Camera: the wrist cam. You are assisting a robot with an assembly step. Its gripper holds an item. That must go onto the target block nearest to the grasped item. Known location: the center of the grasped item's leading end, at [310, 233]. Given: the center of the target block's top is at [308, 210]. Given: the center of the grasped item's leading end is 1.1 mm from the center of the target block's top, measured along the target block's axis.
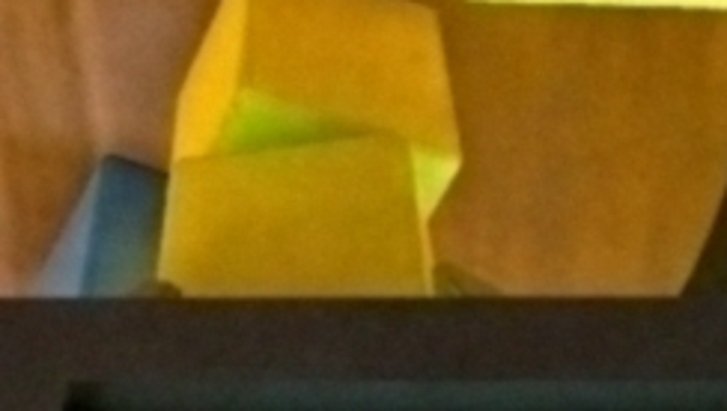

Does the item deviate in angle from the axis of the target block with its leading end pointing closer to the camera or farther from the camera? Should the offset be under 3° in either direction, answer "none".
none

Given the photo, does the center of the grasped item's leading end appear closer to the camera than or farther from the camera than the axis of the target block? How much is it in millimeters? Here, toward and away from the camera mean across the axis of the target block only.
2.6 mm farther

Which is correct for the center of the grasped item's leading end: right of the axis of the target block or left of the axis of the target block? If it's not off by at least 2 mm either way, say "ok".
ok

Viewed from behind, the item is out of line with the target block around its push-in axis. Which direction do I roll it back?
Clockwise

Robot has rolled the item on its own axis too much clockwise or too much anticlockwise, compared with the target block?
anticlockwise

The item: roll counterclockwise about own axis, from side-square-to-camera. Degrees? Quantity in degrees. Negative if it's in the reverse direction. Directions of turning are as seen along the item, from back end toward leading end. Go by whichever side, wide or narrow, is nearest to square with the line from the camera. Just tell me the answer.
9.0

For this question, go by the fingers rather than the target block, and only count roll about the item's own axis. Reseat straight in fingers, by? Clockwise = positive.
+9.0°

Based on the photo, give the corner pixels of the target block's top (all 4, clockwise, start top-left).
[238, 88], [468, 159], [372, 320], [156, 259]

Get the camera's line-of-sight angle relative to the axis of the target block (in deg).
46.3

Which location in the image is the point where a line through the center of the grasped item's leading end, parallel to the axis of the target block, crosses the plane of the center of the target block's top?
[310, 226]

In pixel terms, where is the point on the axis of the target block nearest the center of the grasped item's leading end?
[309, 217]

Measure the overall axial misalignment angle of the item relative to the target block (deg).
1.0

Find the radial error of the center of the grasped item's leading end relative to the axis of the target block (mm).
2.6
